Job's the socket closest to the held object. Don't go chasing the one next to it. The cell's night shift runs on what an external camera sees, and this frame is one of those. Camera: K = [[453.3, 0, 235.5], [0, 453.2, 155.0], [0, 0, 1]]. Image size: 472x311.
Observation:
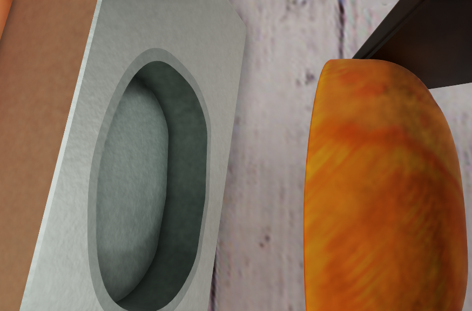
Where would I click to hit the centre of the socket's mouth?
x=161, y=185
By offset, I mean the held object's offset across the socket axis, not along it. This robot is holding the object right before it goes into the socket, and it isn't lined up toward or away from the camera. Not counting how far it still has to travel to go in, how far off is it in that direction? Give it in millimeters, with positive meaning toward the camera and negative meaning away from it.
+8 mm
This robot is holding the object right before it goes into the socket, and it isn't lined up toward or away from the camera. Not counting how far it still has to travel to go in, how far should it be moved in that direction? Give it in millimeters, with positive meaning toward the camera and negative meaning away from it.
-8 mm
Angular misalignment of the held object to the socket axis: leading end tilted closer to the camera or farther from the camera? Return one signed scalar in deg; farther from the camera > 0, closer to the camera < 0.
0.7
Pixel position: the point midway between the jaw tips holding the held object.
x=356, y=213
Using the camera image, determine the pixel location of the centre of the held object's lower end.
x=333, y=211
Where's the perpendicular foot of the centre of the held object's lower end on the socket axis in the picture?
x=341, y=190
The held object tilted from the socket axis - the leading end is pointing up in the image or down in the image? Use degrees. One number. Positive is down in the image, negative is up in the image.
1.5
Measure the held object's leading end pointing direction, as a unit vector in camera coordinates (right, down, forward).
[-0.91, 0.03, 0.42]
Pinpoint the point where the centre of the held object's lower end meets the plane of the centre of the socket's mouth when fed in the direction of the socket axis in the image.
x=143, y=201
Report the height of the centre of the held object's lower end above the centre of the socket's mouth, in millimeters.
49 mm
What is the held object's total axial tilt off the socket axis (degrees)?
1.6 degrees
